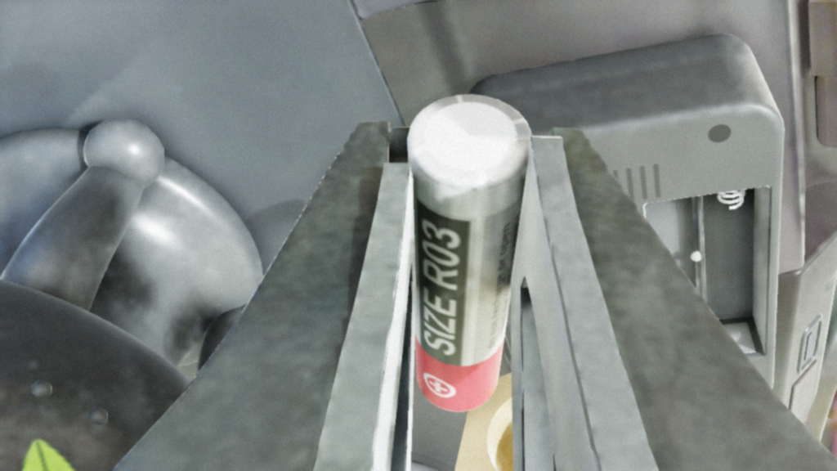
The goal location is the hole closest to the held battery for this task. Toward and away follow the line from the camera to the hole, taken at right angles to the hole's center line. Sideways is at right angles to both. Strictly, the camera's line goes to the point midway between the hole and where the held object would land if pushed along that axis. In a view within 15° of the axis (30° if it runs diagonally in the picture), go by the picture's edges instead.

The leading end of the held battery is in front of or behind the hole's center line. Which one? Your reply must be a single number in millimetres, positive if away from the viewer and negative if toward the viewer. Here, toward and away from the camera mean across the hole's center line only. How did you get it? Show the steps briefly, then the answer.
Leading end at [457, 379], hole at [539, 438]
Gap along the axis ≈ 8.7 mm
Pushed straight in, it lands at [472, 406]
Its miss has a component of 58.6 px away from the viewer
Scale that way ≈ 7.14 px/mm
Offset = 58.6 / 7.14 = 8.2 mm
Answer: 8.2

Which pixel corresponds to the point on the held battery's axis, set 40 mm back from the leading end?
[468, 171]

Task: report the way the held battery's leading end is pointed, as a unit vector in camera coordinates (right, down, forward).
[0.02, 0.59, 0.81]

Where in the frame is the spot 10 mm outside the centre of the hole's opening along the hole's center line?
[525, 407]
